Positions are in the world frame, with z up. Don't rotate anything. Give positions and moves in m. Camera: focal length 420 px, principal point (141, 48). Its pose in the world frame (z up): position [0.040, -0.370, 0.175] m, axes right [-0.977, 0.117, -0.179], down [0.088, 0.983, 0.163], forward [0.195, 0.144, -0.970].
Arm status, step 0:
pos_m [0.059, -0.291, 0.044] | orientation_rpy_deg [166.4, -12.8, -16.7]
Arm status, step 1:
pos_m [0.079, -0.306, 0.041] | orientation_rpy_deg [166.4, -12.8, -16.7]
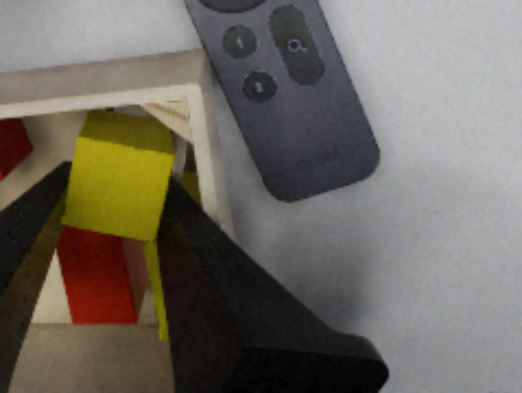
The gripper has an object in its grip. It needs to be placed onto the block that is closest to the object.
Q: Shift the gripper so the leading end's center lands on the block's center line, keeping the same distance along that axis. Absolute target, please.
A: [0.071, -0.306, 0.041]
